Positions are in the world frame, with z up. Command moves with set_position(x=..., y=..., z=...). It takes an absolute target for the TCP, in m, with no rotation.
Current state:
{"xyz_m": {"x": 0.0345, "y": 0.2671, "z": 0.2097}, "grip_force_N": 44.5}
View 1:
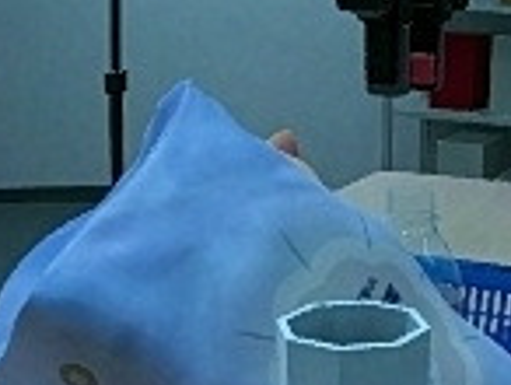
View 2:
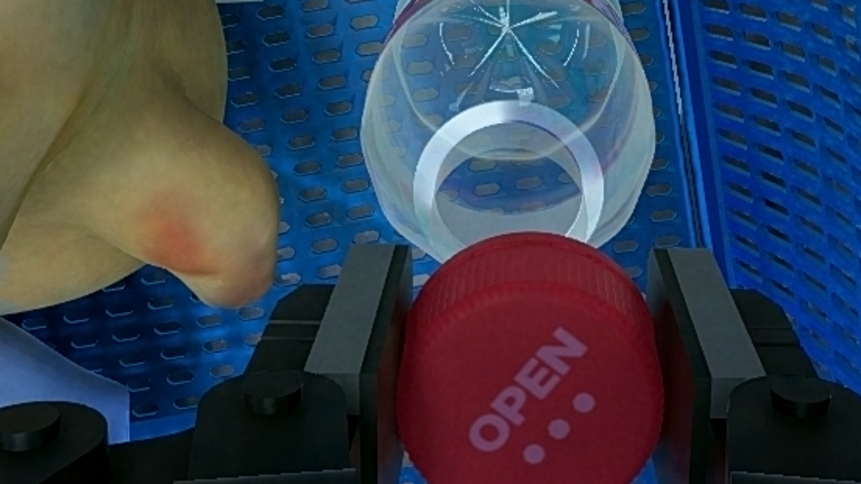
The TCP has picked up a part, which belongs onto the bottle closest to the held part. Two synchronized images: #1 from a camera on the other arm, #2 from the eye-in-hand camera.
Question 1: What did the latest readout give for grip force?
44.5 N
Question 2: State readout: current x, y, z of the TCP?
{"x": 0.0345, "y": 0.2671, "z": 0.2097}
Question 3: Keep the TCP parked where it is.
set_position(x=0.0345, y=0.2671, z=0.2097)
